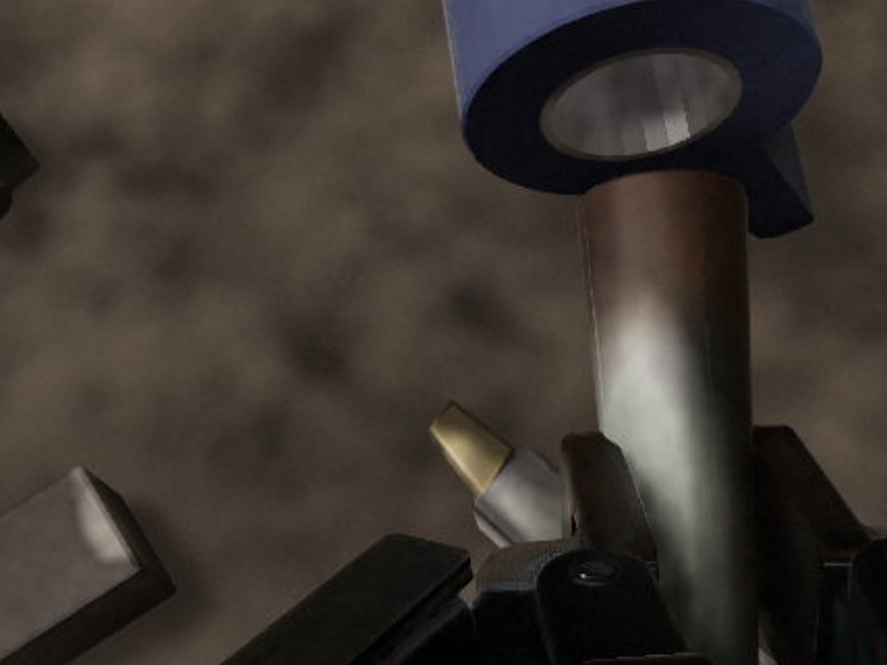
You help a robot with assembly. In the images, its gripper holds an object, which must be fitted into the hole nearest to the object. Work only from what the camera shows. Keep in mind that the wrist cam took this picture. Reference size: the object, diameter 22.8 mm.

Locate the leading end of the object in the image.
(660, 201)
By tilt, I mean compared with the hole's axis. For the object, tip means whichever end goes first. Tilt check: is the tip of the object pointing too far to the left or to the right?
right
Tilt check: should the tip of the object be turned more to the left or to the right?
left
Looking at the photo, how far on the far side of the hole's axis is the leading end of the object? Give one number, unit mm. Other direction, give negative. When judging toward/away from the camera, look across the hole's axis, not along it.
-1.6
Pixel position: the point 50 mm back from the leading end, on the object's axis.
(684, 574)
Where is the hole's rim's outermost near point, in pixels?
(630, 58)
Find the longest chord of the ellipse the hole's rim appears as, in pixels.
185 px
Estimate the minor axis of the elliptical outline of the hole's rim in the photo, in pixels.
95 px
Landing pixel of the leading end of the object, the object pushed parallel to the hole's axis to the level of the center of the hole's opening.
(640, 102)
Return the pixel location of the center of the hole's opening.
(640, 108)
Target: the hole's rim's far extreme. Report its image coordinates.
(649, 151)
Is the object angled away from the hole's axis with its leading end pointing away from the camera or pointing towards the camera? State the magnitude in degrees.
Towards, 4.9 degrees
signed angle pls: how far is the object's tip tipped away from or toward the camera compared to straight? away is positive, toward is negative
-4.9°
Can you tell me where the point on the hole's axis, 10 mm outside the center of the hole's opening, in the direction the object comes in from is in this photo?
(653, 170)
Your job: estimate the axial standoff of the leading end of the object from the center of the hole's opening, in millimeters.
15.5 mm
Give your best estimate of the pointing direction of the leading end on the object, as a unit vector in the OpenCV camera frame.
[-0.03, -0.97, 0.23]
